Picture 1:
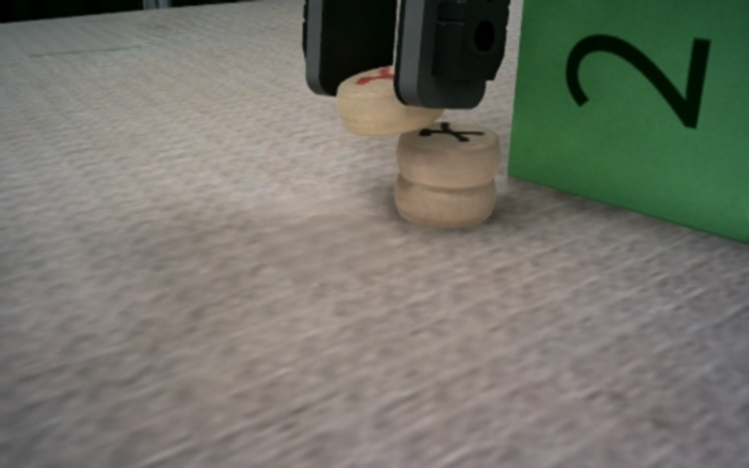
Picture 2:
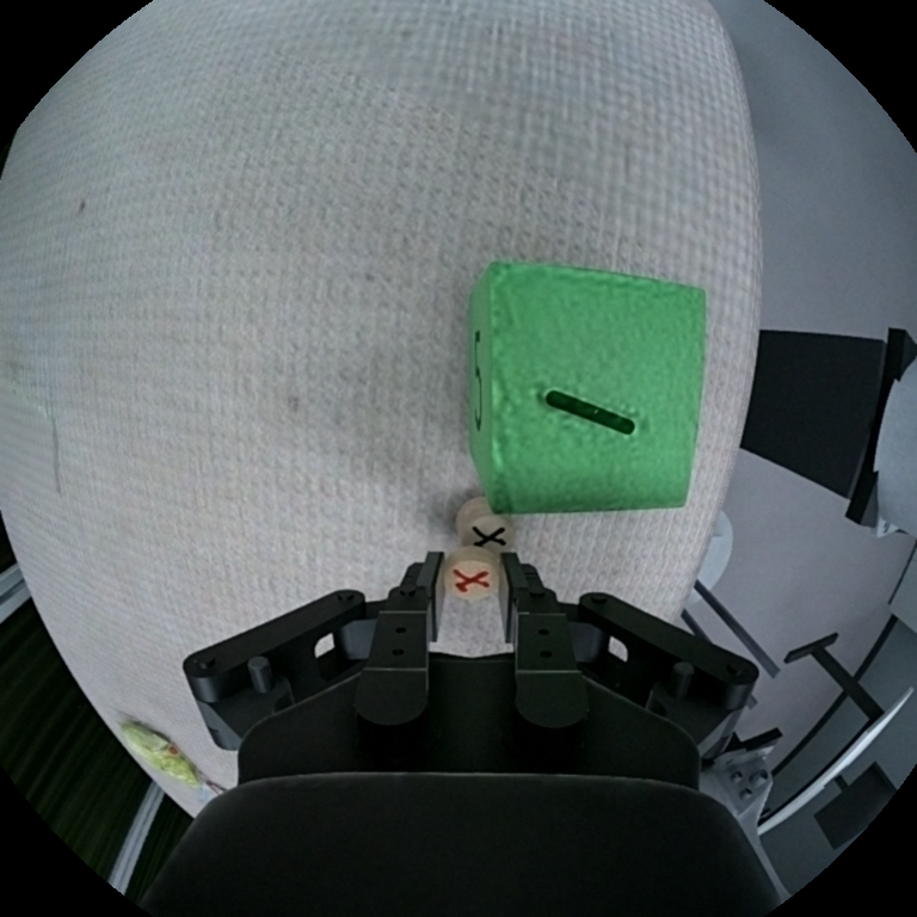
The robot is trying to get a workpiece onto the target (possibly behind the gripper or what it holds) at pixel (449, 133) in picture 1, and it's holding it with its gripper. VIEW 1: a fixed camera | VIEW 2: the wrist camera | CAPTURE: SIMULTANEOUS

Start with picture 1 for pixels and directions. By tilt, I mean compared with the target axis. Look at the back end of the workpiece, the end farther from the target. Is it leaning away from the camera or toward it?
Toward it

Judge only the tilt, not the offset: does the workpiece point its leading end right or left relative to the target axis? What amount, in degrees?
Right, 8.6 degrees

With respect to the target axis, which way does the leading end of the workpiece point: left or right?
Right

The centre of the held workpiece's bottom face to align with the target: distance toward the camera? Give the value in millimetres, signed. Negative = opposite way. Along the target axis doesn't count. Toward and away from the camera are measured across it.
-3

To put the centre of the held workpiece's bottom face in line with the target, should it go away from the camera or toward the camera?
Away

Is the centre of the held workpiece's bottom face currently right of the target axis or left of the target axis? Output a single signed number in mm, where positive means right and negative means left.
-13

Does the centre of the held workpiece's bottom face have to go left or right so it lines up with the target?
Right
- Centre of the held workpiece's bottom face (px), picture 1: (394, 120)
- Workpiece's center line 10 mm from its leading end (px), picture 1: (387, 77)
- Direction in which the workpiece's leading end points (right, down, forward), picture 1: [0.16, 0.89, 0.43]
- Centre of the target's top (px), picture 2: (489, 539)
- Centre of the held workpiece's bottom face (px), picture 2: (472, 565)
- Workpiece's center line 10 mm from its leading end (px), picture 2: (471, 581)
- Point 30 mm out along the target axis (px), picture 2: (498, 579)
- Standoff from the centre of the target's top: 4 mm
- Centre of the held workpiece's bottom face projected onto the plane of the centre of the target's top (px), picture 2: (471, 561)
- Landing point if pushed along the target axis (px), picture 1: (394, 136)

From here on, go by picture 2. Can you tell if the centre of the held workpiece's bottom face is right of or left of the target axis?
Left

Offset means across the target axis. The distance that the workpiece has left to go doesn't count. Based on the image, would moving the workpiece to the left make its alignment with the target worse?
Yes
